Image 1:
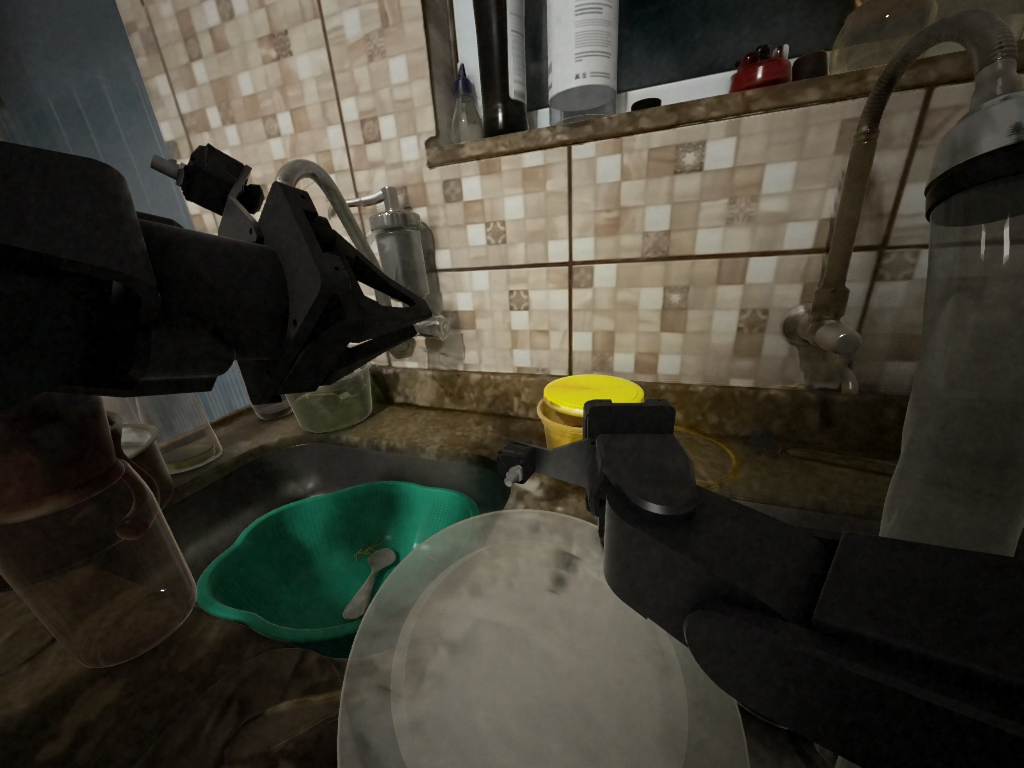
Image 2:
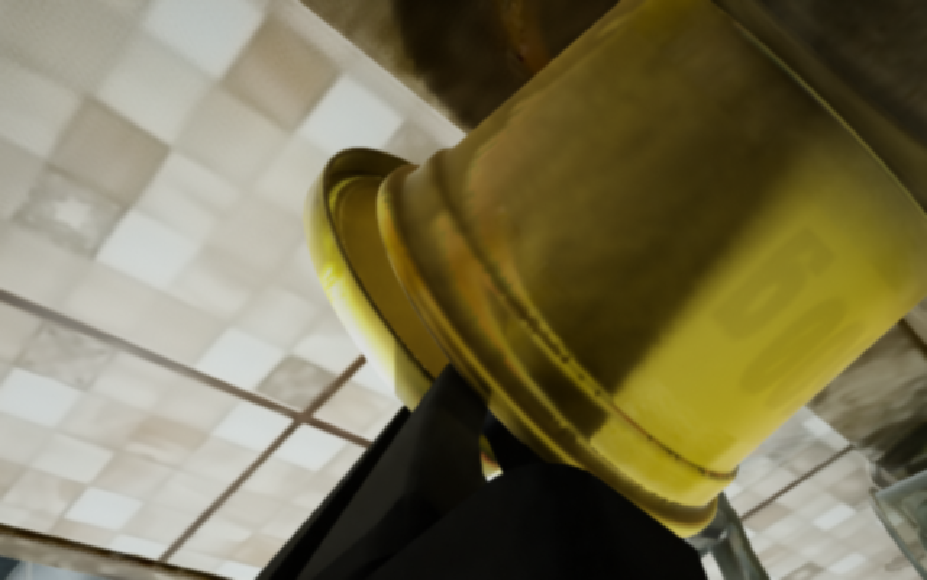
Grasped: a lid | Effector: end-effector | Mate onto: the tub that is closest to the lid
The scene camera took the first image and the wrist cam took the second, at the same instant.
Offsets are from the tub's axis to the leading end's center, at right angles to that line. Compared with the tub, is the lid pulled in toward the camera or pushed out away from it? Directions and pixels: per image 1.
Pushed out

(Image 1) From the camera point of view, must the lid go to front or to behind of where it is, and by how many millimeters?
To front, 13.6 mm

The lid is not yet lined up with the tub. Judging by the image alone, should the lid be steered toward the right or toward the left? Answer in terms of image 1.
Toward the left

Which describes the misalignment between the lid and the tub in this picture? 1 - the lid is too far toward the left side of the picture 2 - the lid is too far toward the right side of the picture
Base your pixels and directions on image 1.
2

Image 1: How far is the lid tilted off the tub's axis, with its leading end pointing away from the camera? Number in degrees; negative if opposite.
-1

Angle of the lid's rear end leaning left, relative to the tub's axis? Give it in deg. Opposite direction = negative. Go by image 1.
0

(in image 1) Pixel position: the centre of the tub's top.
[585, 406]

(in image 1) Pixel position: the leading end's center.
[592, 397]

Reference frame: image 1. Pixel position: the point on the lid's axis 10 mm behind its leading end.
[592, 389]

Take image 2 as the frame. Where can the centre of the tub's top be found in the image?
[549, 335]

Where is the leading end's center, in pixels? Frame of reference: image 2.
[501, 304]

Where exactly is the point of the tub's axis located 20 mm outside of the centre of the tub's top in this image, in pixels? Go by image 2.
[495, 382]

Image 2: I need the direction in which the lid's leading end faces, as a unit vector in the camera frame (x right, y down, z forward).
[0.68, -0.64, -0.35]

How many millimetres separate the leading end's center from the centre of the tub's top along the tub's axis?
6.2 mm

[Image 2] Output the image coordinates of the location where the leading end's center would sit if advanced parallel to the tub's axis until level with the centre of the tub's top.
[517, 289]

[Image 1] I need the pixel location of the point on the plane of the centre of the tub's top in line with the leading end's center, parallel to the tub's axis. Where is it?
[592, 401]

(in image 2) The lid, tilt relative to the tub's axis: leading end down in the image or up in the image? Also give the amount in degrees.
down, 1°
